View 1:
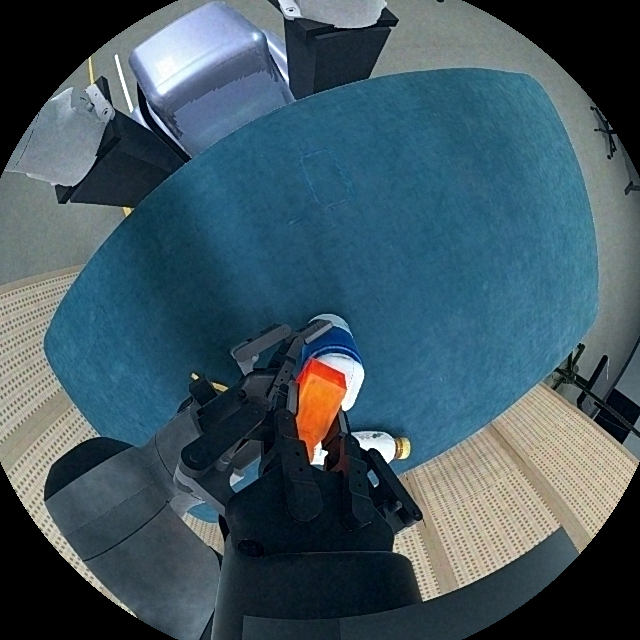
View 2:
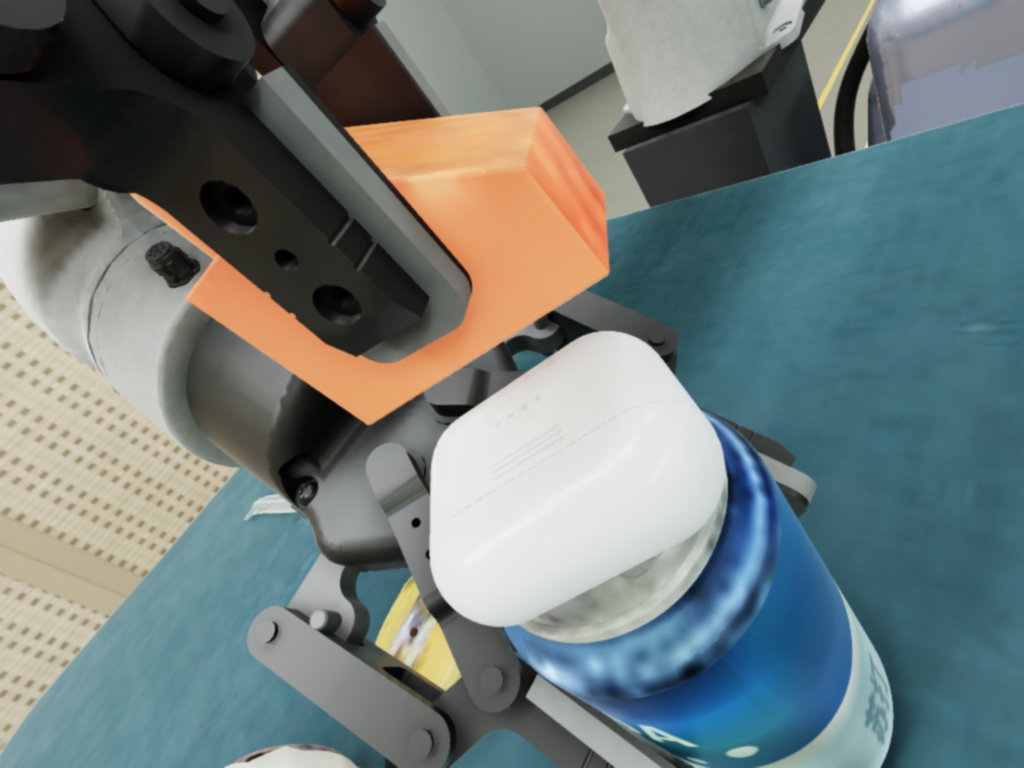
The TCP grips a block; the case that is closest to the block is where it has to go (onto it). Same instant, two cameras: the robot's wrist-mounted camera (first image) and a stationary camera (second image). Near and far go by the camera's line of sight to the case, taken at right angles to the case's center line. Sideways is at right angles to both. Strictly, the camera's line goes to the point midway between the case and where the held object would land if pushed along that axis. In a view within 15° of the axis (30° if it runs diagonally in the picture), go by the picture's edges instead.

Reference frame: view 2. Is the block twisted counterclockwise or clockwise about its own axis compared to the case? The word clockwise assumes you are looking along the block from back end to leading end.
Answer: Clockwise

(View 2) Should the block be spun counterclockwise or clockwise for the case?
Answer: Counterclockwise

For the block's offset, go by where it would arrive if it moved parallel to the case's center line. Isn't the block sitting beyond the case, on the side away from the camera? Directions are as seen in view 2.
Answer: Yes

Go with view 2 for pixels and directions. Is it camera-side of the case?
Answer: No.

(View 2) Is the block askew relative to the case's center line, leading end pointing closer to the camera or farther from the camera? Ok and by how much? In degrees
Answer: Closer, 3°

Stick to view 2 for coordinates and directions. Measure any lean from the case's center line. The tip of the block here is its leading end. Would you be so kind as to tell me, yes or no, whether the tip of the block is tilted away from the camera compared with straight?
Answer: No
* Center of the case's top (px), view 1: (336, 391)
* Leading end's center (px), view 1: (308, 392)
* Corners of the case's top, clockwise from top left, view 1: (323, 368), (362, 375), (347, 411), (312, 406)
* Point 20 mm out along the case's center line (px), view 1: (339, 405)
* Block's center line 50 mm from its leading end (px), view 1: (306, 440)
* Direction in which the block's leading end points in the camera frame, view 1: [-0.01, -0.39, 0.92]
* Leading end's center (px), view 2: (480, 317)
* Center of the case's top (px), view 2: (522, 432)
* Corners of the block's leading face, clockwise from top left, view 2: (406, 342), (606, 194), (611, 274), (368, 427)
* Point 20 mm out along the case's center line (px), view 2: (447, 356)
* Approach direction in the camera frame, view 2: [0.58, 0.63, 0.52]
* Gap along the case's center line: 10.7 mm
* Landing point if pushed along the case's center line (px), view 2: (511, 352)
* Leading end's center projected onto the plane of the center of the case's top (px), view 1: (308, 385)

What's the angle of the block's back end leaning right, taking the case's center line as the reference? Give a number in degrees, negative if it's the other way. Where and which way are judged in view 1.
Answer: -4

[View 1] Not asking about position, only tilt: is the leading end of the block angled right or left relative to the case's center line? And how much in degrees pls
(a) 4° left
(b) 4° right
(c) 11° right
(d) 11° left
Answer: b

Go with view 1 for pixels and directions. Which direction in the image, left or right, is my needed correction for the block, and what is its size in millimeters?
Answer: Right, 23.3 mm

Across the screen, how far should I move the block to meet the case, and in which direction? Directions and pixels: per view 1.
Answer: 23.3 mm to the right
